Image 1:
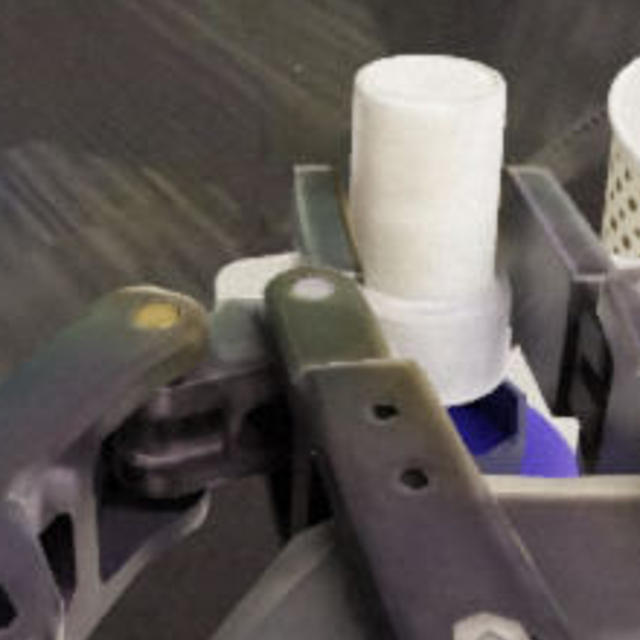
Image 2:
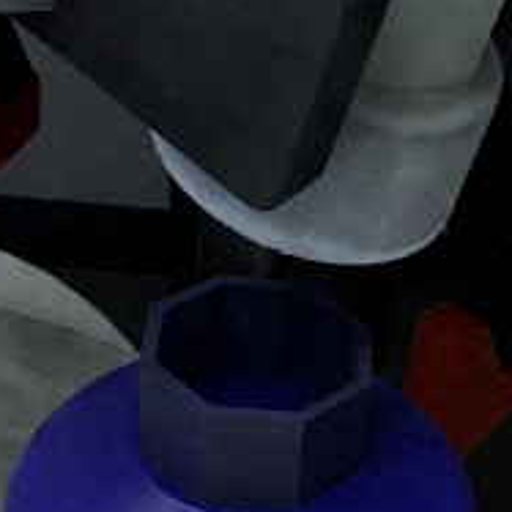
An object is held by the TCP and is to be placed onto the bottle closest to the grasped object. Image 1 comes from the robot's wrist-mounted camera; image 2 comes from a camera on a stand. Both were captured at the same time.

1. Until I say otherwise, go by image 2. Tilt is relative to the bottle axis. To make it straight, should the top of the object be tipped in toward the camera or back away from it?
It should be tipped 7.8 degrees back away from the camera.
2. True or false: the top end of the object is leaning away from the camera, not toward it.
False
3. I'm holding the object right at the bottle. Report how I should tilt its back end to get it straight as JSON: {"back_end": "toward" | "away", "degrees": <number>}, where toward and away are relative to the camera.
{"back_end": "away", "degrees": 7.8}
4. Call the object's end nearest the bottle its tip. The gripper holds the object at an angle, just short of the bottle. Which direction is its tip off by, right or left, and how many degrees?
Left, 11.5 degrees
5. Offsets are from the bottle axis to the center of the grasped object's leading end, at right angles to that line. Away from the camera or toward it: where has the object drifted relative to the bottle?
Away from it
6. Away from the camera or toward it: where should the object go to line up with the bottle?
Toward it
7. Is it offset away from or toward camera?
Away
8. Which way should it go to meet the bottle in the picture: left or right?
Left
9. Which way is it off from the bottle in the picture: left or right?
Right
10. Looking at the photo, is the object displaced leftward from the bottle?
No
